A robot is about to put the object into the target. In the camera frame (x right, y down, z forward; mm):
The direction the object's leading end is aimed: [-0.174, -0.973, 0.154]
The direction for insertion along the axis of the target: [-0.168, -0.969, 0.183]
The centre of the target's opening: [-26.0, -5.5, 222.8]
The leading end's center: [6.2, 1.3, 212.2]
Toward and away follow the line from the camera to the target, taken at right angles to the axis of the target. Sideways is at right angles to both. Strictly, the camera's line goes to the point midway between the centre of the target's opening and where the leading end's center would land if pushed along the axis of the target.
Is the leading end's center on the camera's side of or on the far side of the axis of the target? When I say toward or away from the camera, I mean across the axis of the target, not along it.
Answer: Camera's side
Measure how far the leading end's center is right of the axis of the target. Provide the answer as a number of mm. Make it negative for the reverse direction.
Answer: 30
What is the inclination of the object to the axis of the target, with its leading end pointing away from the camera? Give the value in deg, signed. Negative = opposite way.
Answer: -2
